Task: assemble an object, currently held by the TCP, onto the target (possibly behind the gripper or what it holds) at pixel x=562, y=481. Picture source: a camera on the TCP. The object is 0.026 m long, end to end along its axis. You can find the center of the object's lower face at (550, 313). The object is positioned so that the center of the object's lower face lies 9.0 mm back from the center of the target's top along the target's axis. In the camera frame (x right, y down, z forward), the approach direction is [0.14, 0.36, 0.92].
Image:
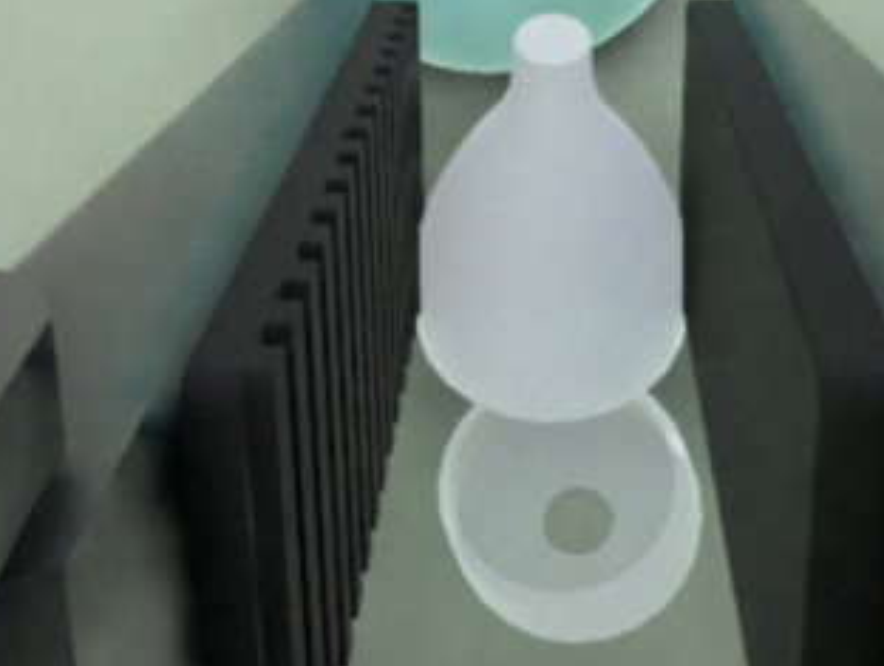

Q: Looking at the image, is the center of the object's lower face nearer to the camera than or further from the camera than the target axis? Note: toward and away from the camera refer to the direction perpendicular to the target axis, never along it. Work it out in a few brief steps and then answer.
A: Bottom at (550, 313), target at (562, 481)
Gap along the axis ≈ 9.0 mm
Pushed straight on, it lands at (564, 358)
Its miss has a component of 116.2 px further from the camera
Scale that way ≈ 12.33 px/mm
Offset = 116.2 / 12.33 = 9.4 mm
=> further

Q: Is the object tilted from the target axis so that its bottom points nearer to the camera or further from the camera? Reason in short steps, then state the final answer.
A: Bottom at (550, 313)
20 mm back along its center line: (553, 112)
If it were straight, that would be at (511, 187)
The difference has a component of 65.4 px further from the camera
At about 14.18 px/mm, that's 65.4 / 14.18 = 4.6 mm
Its top leans asin(4.6 / 20) = 13° that way, so its bottom points nearer to the camera
=> nearer

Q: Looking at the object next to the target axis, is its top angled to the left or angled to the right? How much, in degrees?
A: right, 12°
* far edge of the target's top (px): (523, 368)
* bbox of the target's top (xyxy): [436, 363, 689, 607]
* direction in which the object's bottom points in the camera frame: [0.01, 0.61, 0.79]
